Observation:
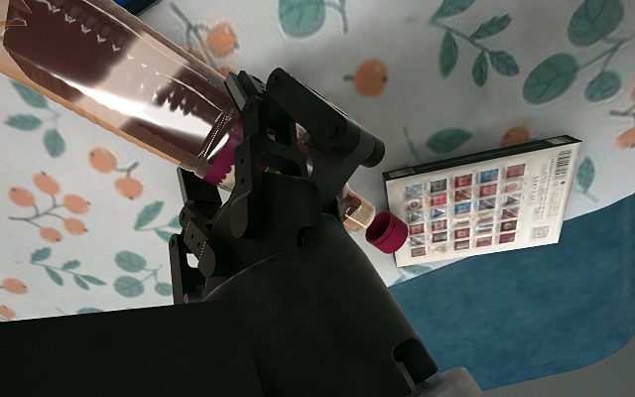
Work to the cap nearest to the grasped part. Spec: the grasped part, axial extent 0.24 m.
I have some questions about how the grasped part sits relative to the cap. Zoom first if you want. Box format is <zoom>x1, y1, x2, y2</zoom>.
<zoom>320, 170, 420, 270</zoom>
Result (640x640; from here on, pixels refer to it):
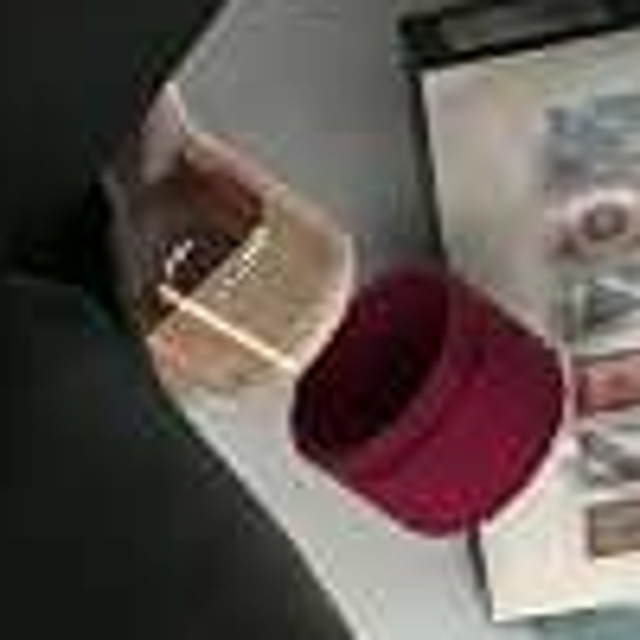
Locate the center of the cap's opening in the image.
(373, 361)
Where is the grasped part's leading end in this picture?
(282, 305)
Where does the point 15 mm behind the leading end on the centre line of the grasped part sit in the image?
(196, 255)
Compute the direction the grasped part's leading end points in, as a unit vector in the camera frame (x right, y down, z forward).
[0.79, 0.45, 0.41]
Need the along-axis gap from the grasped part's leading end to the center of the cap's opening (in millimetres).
10.7
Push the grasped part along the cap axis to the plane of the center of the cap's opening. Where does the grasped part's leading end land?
(343, 346)
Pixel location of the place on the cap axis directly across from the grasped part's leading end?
(310, 319)
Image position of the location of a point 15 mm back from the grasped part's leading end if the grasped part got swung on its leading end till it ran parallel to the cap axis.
(194, 244)
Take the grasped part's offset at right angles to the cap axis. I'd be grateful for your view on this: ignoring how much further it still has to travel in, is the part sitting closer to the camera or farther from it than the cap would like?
farther
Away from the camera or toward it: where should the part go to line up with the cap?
Toward it
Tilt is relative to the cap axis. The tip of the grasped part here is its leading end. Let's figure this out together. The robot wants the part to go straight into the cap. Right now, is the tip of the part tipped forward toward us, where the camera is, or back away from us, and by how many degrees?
Back away from us, 8 degrees.
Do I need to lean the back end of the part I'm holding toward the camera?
No.
